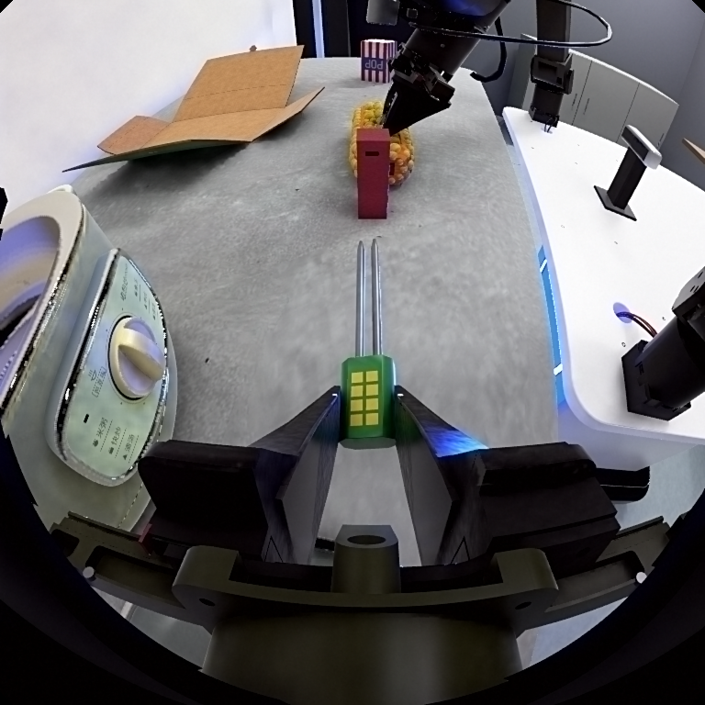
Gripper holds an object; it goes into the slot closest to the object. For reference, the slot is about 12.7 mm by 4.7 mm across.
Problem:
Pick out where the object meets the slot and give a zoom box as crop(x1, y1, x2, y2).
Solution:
crop(270, 110, 510, 350)
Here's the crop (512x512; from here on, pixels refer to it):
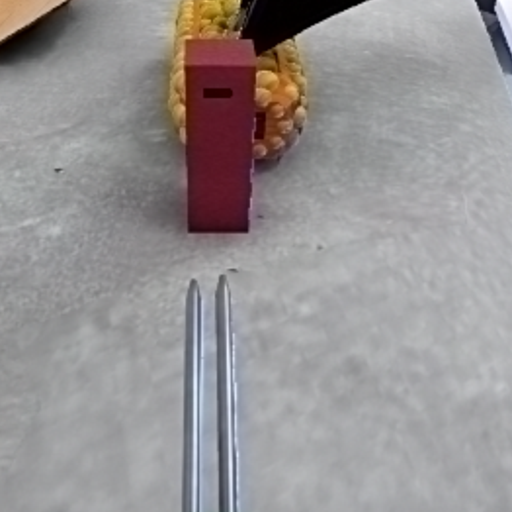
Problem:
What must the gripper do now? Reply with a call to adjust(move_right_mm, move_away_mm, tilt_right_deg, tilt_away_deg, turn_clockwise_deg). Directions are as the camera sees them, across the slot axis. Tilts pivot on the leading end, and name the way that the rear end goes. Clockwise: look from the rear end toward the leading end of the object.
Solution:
adjust(5.1, 2.0, 0, 1, 12)
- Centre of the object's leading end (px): (208, 278)
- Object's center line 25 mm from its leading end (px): (208, 342)
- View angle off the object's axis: 40°
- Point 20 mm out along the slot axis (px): (218, 115)
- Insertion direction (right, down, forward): [0.02, -0.87, 0.50]
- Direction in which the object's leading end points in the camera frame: [0.02, -0.85, 0.52]
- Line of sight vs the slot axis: 26°
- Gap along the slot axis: 118.0 mm
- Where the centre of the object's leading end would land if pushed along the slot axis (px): (203, 89)
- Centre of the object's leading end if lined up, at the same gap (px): (227, 283)
